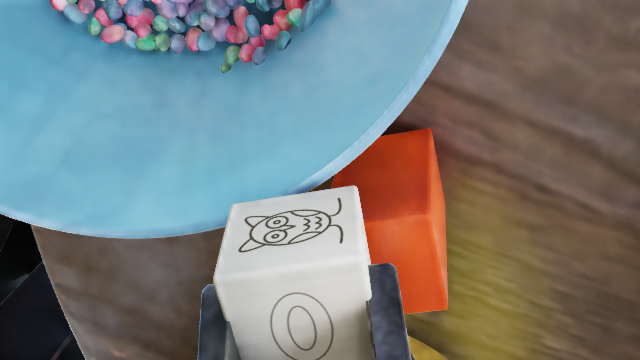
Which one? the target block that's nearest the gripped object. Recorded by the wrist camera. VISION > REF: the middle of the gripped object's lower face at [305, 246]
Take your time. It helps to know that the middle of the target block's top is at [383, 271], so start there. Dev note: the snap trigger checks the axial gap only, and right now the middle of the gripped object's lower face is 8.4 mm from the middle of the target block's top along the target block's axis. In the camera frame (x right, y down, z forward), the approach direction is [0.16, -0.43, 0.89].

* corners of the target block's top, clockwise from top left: [315, 229], [430, 213], [449, 311], [340, 322]
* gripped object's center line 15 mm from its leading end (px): [303, 284]
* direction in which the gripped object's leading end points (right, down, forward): [0.00, -0.46, 0.89]
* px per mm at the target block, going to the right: 4.0
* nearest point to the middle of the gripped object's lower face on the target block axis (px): [380, 290]
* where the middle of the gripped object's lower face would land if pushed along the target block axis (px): [311, 229]

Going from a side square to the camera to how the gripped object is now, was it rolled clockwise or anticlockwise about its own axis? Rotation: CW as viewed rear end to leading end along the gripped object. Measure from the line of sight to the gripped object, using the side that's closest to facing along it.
anticlockwise

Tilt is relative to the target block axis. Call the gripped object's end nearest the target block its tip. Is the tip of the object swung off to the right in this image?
No.

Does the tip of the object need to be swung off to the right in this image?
Yes.

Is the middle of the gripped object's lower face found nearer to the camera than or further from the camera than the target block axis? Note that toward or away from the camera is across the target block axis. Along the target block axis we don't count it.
nearer

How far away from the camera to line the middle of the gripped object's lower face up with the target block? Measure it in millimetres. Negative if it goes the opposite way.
7.2

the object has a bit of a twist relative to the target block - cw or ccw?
cw

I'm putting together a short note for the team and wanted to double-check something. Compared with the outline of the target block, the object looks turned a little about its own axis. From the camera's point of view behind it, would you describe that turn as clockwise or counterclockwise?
Clockwise

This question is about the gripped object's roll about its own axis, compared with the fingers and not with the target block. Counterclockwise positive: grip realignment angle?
-2°

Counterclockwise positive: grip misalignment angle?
+2°
